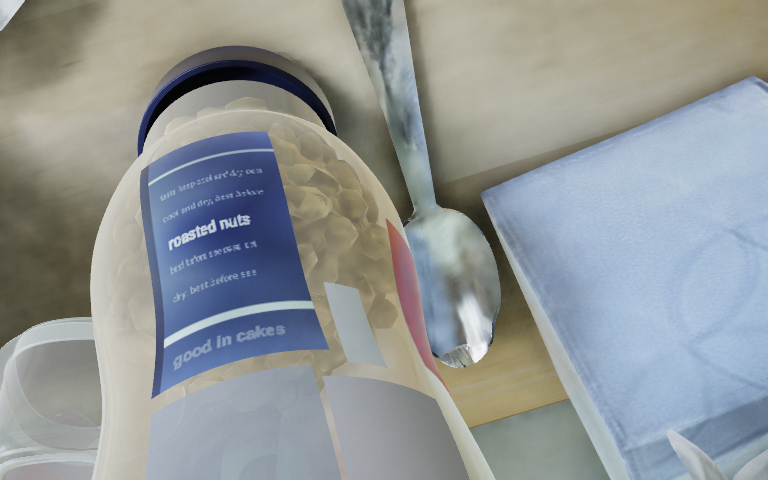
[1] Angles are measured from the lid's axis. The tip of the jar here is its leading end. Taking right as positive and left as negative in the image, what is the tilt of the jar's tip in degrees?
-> -7°

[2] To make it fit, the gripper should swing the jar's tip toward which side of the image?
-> Right

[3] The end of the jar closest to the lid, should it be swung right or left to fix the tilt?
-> It should be swung right.

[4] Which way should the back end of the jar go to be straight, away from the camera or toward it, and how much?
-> Toward the camera, 6 degrees.

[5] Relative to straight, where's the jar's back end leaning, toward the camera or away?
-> It's leaning away from the camera.

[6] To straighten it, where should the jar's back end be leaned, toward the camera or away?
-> It should be leaned toward the camera.
